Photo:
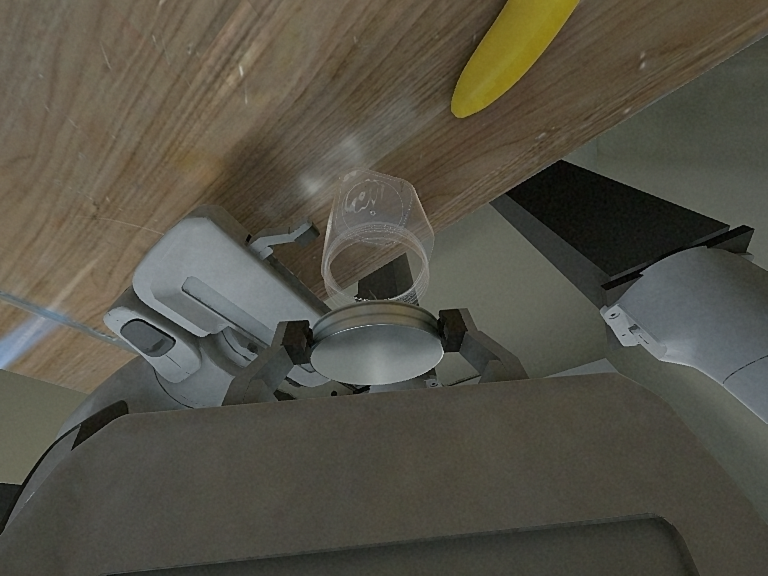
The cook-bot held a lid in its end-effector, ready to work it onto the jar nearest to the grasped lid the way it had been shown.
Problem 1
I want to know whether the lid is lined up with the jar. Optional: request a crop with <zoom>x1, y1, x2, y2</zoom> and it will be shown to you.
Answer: <zoom>280, 160, 510, 390</zoom>
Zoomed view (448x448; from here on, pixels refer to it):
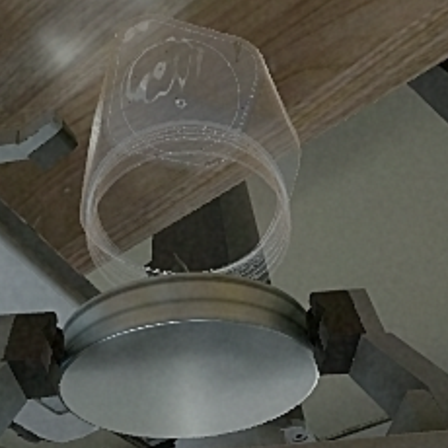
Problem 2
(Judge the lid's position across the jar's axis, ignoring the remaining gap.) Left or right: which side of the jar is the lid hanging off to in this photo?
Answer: left
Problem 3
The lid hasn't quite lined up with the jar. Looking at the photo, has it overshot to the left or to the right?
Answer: It has overshot to the left.
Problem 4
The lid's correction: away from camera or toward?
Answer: Toward the camera.
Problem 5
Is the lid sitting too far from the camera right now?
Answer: Yes
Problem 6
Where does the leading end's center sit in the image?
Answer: (187,349)
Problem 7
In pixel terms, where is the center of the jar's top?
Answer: (190,241)
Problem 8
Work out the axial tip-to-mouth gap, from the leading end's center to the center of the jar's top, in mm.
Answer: 36.8
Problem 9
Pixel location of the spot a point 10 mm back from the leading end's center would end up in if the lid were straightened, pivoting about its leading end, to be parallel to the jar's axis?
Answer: (189,374)
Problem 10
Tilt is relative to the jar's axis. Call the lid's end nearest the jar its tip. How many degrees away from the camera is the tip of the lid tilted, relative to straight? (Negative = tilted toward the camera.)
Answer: -8°
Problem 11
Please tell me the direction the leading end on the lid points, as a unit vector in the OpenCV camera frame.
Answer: [-0.07, -0.75, 0.66]
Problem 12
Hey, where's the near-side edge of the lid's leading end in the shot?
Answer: (182,271)
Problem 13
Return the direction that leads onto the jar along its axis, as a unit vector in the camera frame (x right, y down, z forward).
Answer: [-0.06, -0.65, 0.76]
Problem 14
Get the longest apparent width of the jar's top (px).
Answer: 206
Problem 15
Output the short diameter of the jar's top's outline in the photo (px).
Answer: 159
